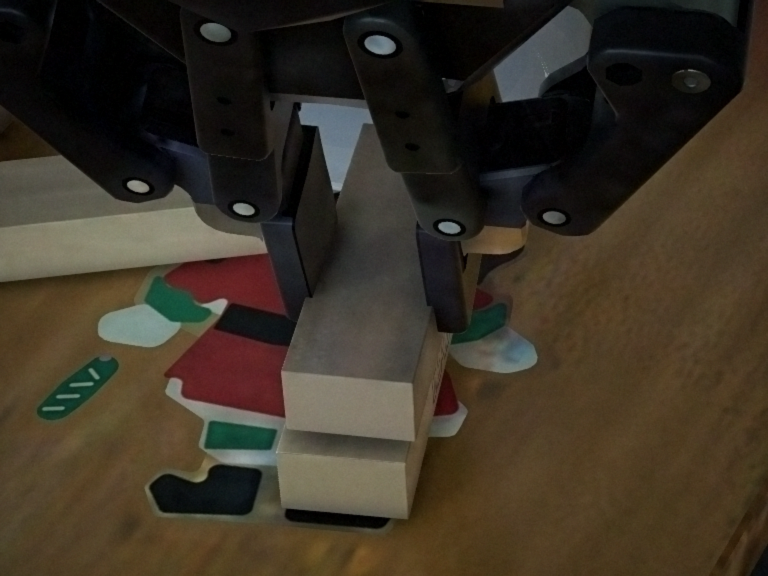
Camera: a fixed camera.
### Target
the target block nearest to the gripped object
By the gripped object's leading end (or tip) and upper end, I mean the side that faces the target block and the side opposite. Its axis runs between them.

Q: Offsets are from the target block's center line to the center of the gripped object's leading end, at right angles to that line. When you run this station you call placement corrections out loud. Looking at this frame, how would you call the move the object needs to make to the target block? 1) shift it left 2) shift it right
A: 1
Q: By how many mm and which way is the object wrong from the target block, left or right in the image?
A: 2.7 mm right
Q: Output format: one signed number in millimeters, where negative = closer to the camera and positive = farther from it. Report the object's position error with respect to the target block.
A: 2.7
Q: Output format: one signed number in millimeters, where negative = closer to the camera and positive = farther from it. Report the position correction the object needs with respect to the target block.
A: -2.7
